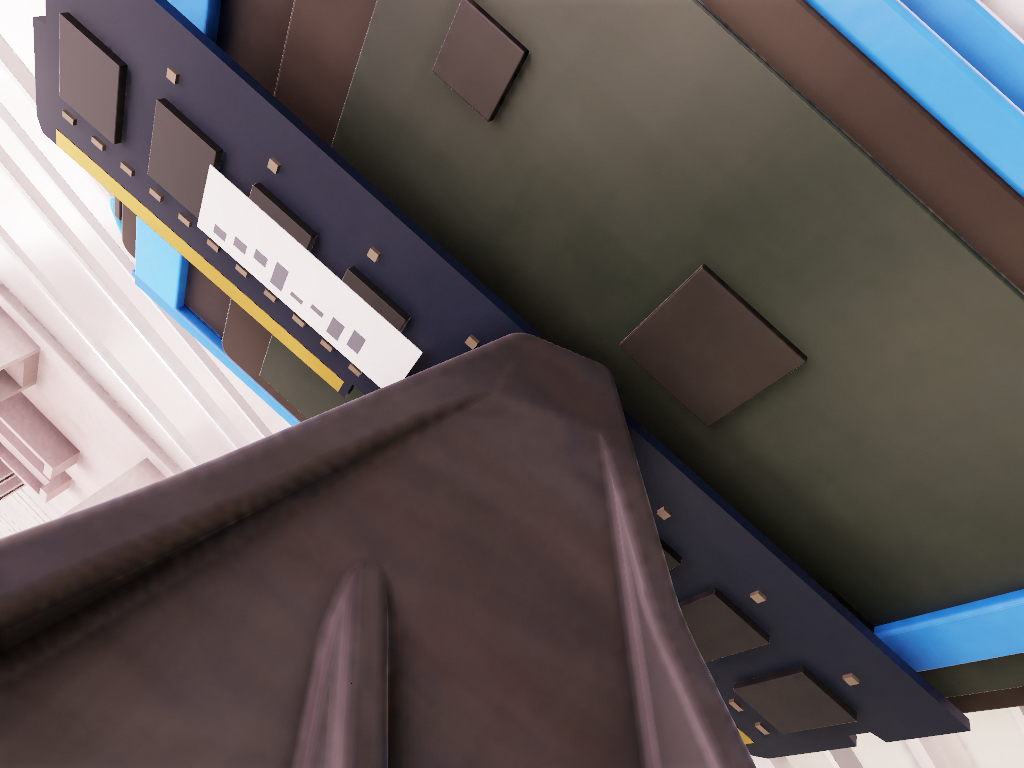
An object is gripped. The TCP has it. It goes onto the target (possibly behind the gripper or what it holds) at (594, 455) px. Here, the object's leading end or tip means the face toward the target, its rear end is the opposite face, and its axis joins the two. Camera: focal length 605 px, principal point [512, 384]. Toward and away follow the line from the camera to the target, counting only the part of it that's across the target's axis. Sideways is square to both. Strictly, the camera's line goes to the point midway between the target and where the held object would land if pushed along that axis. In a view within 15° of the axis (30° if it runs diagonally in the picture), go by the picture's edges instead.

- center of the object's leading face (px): [463, 386]
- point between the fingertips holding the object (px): [481, 430]
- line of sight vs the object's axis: 46°
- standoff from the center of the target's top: 6.8 mm
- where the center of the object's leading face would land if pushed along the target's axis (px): [491, 359]
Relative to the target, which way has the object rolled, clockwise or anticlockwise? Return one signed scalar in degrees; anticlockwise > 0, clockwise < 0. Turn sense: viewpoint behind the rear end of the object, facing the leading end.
-1
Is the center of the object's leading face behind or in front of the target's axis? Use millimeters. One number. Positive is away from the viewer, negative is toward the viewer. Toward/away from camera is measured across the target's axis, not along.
-2.1
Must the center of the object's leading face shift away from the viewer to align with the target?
yes
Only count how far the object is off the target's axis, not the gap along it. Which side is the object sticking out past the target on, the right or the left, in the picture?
left
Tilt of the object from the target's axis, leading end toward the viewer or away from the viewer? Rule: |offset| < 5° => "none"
none
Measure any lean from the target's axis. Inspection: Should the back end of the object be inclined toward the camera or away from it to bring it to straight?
The back end should be inclined 3° away from the camera.
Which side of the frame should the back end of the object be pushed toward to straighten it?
Left
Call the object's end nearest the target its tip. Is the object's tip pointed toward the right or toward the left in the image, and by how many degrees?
Toward the left, 2°
